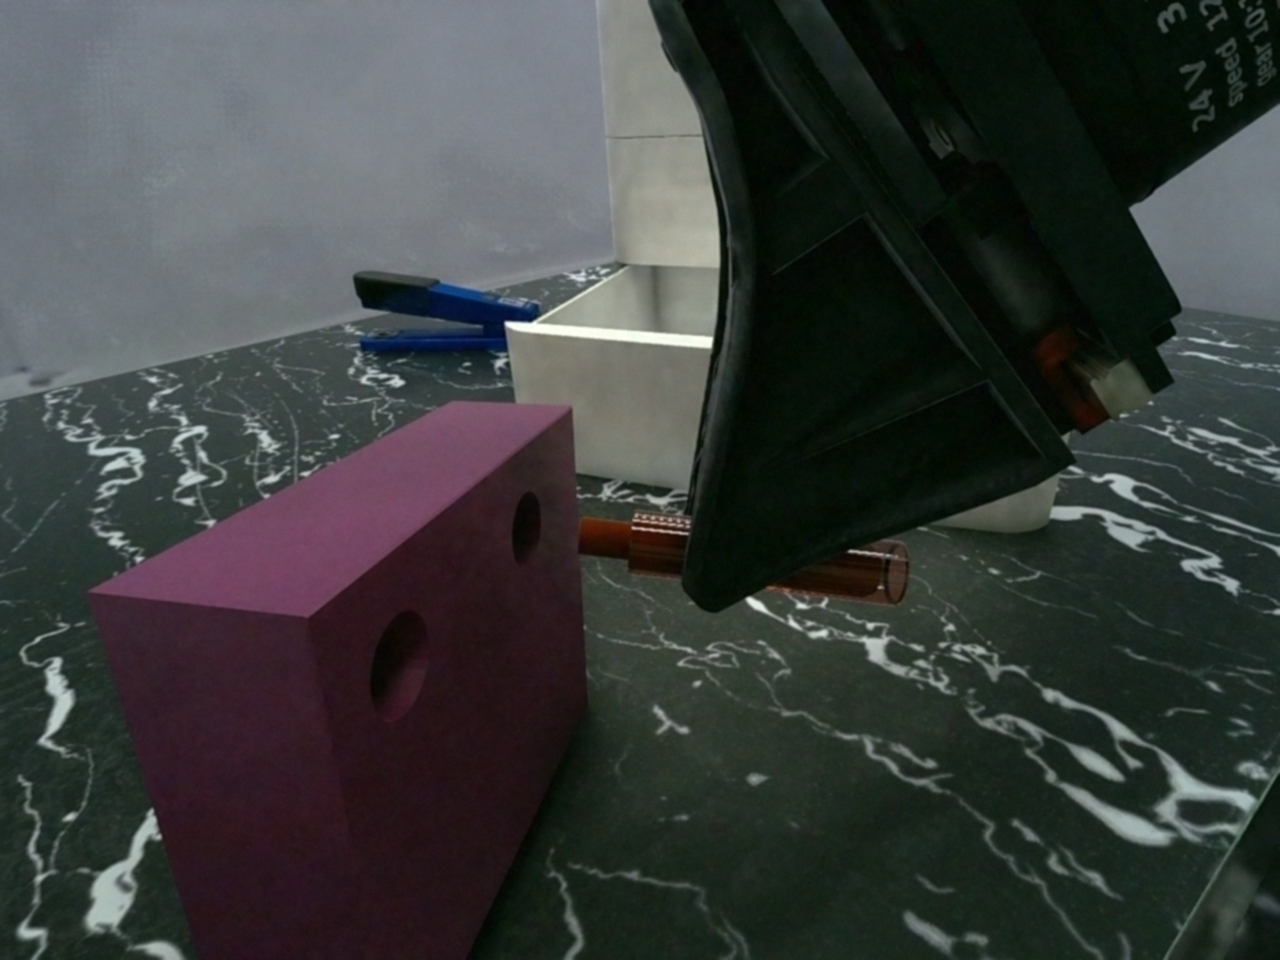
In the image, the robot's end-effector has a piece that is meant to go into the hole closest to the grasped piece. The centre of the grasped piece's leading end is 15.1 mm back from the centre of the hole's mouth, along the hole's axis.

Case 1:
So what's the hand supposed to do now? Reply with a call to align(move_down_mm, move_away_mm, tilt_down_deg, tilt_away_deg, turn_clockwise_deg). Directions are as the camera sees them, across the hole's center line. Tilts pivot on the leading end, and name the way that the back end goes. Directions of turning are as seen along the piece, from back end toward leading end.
align(-0.5, 3.5, -2, -13, 0)
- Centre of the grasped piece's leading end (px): (580, 535)
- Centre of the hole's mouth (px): (527, 529)
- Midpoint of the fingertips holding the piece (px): (675, 542)
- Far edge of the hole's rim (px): (540, 530)
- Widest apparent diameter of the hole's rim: 77 px
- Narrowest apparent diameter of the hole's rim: 28 px
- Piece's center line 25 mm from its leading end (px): (683, 547)
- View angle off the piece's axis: 86°
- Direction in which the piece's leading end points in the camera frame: [-0.99, -0.12, 0.00]
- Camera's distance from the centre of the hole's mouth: 19.0 cm
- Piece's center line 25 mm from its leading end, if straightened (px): (682, 543)
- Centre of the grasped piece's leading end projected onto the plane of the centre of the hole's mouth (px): (521, 530)
